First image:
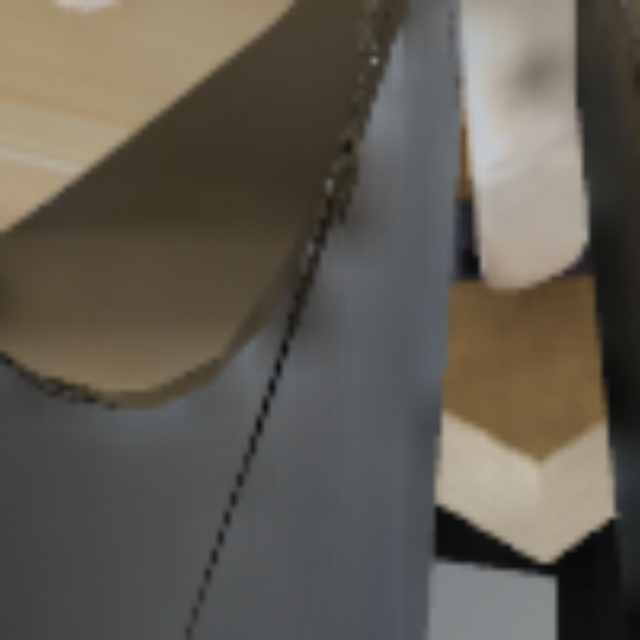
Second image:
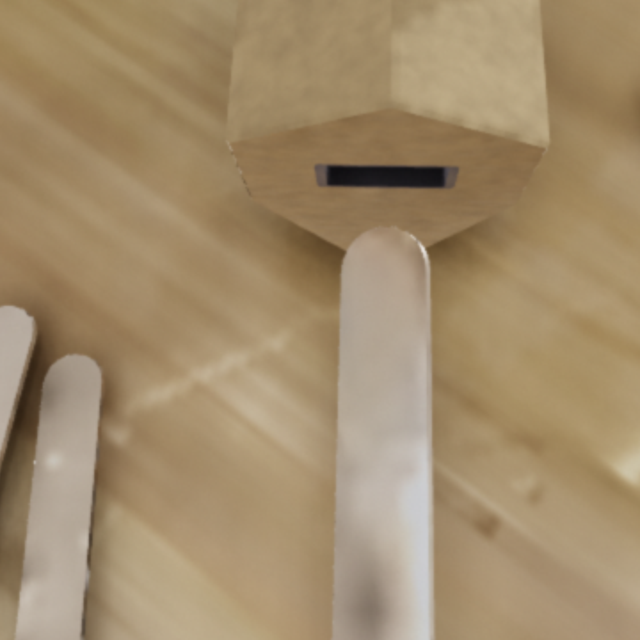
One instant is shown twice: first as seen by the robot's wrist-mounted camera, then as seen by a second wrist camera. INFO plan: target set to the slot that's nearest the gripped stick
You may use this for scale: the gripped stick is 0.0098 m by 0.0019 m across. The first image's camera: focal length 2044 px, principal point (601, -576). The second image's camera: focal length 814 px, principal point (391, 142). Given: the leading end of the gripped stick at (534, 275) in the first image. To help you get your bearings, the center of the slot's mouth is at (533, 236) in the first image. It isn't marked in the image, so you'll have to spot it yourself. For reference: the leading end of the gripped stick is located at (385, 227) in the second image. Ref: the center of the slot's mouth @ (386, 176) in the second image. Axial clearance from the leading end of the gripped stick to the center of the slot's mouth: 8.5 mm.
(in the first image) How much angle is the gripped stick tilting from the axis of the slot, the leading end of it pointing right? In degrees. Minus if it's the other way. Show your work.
Leading end at (534, 275)
30 mm back along its center line: (525, 114)
If it were straight, that would be at (526, 131)
The difference has a component of 0.8 px left
At about 12.22 px/mm, that's 0.8 / 12.22 = 0.1 mm
Its rear end leans asin(0.1 / 30) = 0° that way
Answer: 0
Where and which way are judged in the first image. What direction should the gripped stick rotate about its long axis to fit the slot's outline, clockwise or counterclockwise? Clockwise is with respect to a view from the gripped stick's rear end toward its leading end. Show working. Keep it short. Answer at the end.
Across its leading end, its midline runs from (498, 289) to (570, 261)
Matched to the slot, that would run from (496, 276) to (573, 273)
So it's rolled about 19° counterclockwise
Answer: Clockwise
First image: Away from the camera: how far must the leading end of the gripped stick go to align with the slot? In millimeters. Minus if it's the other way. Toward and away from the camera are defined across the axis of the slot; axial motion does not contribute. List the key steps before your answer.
The first image: leading end at (534, 275), slot at (533, 236)
The second image: leading end at (385, 227), slot at (386, 176)
Let g be the gap along the axis, d the offset away from the first image's camera, and s the offset to the right in the first image
s ≈ -0.1 mm
In the first image it looks -3.3 mm out along the axis: 0.38 g + 0.93 d = -3.3
In the second image it looks 5.7 mm out along the axis: 0.94 g + 0.34 d + 0.01 s = 5.7
Solving: g = 8.6 mm, d = -7.1 mm
Answer: 7.1
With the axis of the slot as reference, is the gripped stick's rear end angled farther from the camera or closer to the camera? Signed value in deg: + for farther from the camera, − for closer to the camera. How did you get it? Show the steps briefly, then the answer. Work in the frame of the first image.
If it were straight, the gripped stick would be seen about 21° from end-on
It's seen about 24° from end-on
Its rear end leans 24 - 21 = 3° farther from the camera, so its leading end points closer to the camera
Answer: 3
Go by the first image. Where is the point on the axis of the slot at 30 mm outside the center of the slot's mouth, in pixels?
(526, 97)
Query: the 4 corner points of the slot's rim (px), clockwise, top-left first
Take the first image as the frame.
(456, 203), (609, 197), (612, 270), (456, 276)
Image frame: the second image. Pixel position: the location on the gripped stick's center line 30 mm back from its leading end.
(383, 522)
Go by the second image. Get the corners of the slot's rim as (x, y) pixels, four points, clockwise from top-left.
(323, 165), (449, 167), (444, 187), (326, 185)
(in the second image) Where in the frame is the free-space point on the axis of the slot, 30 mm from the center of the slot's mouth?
(383, 434)
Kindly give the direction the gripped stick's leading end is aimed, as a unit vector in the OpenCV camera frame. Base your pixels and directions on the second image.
[0.00, -0.94, 0.33]
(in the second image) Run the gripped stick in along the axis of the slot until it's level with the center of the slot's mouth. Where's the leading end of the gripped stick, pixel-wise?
(386, 156)
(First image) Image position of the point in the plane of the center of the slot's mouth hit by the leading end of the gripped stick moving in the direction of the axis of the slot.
(536, 309)
